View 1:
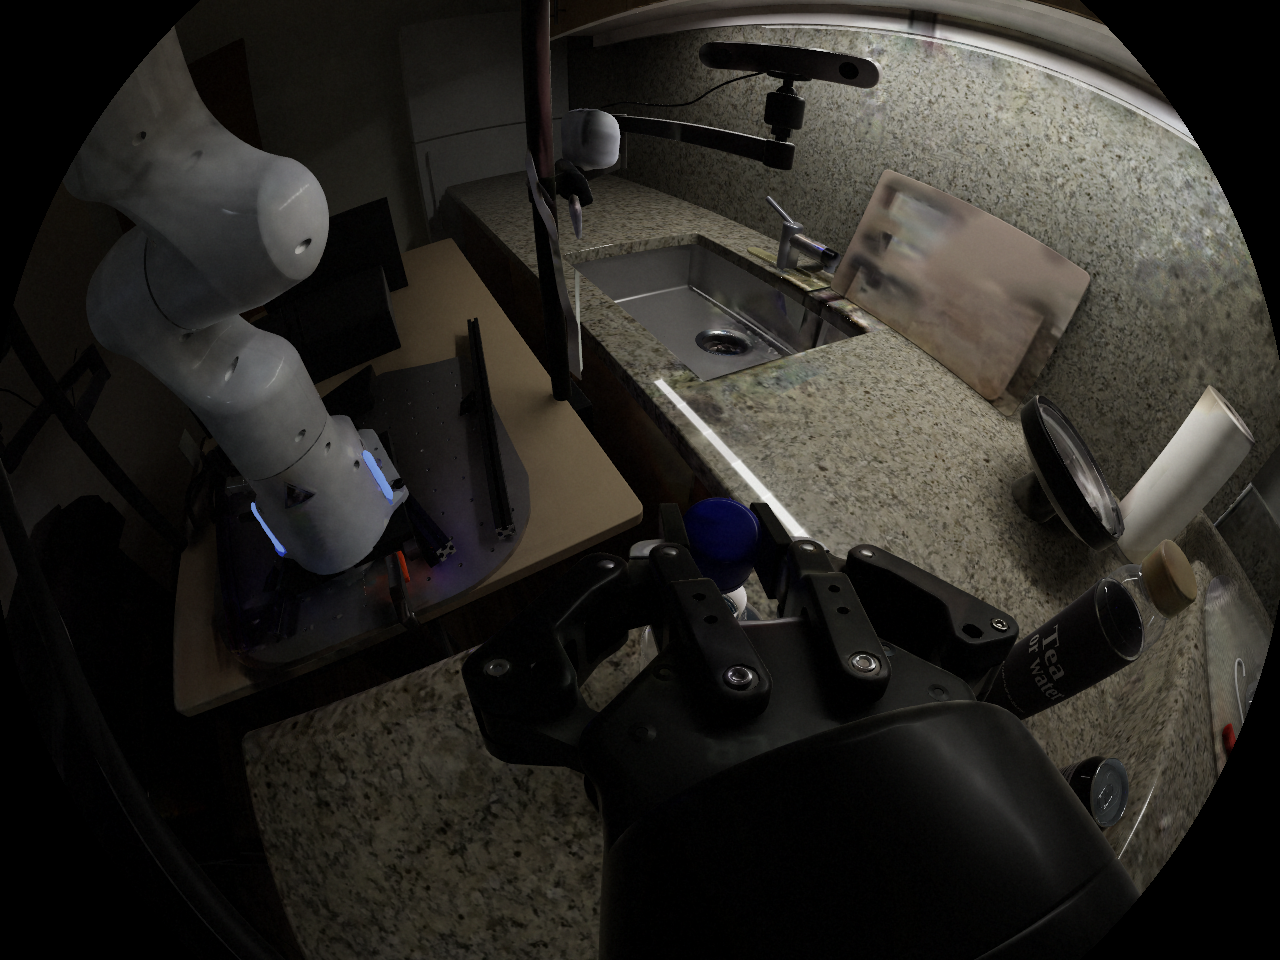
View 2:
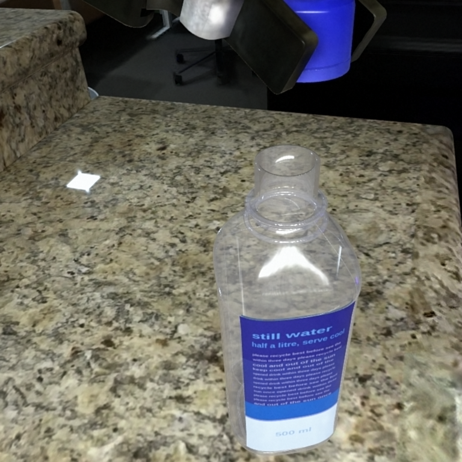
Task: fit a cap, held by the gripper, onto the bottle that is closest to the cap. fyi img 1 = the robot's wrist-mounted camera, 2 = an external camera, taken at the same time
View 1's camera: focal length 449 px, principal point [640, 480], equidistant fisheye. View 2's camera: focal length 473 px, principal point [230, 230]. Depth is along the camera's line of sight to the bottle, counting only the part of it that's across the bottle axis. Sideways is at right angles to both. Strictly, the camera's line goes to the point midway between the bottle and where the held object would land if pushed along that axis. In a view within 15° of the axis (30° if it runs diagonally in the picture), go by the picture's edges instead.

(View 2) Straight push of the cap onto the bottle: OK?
No. Shift the cap 4.8 mm to the left and 6.3 mm nearer to the camera. Then guide it straight on.
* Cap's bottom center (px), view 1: [714, 560]
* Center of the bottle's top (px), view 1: [719, 596]
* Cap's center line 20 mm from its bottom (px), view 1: [720, 532]
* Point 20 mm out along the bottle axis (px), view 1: [727, 575]
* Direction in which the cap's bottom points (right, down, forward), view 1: [0.01, 0.64, 0.77]
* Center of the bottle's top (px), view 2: [287, 160]
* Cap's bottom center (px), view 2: [304, 67]
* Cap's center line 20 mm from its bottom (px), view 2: [307, 4]
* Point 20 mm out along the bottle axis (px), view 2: [288, 111]
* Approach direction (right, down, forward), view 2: [0.05, 0.78, 0.63]
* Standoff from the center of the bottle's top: 33.5 mm
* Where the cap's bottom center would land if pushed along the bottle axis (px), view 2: [299, 152]
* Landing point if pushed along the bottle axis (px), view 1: [702, 597]
